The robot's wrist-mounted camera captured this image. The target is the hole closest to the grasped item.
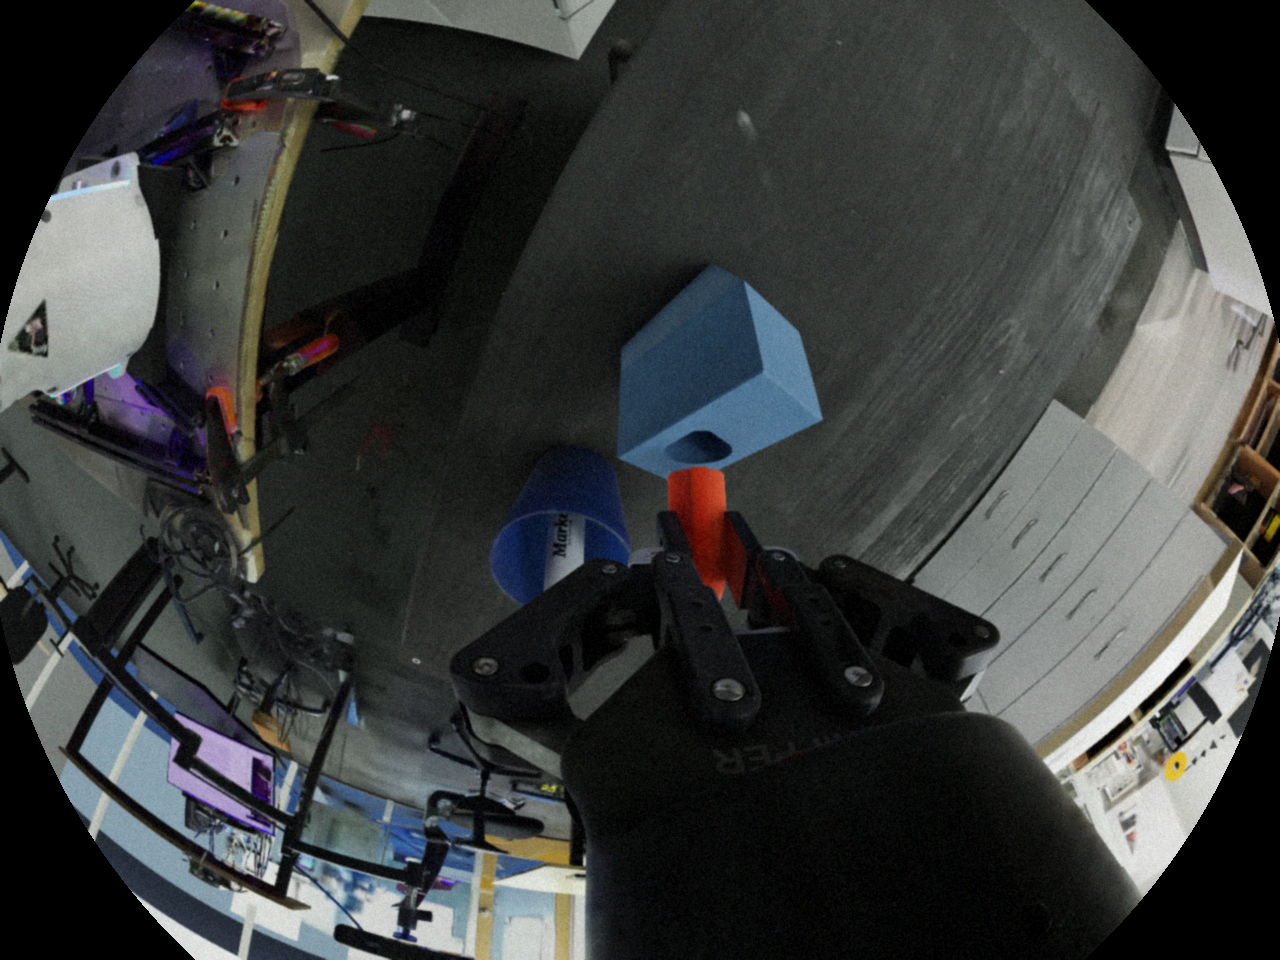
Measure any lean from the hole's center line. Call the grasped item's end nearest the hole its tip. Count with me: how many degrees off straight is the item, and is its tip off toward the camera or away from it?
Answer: 7 degrees, toward the camera.
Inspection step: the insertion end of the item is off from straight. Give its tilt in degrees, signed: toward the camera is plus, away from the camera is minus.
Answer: 7°
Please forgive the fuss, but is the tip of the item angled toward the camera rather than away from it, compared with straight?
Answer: Yes
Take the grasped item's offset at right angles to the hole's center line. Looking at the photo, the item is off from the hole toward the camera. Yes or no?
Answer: No
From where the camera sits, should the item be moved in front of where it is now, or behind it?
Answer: in front
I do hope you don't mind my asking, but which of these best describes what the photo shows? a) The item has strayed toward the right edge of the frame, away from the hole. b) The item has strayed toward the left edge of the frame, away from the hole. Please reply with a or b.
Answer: b
